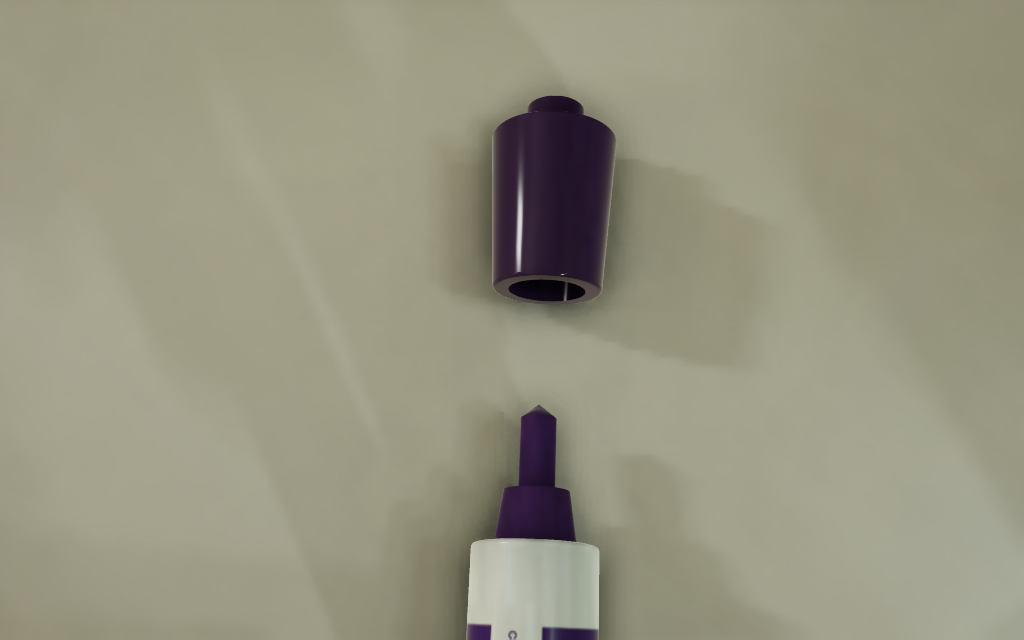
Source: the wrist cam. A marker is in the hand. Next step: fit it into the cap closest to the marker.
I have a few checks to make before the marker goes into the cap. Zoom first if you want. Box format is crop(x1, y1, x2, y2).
crop(250, 160, 730, 640)
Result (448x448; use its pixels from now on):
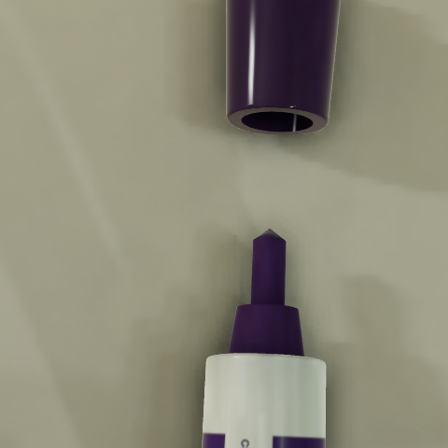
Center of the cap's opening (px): x=277, y=122
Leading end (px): x=269, y=228
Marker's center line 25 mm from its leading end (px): x=264, y=403
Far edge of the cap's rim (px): x=276, y=131
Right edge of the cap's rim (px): x=313, y=123
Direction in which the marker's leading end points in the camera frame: [0.04, -0.93, 0.35]
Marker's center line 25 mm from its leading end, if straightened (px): x=261, y=403
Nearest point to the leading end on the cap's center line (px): x=271, y=228
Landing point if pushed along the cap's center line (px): x=275, y=121

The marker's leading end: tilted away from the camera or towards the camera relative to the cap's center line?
Away

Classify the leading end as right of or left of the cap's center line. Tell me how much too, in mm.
Left, 0.3 mm

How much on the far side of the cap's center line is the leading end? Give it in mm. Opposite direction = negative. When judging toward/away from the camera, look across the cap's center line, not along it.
-0.2

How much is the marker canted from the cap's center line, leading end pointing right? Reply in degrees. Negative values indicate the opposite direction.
-1
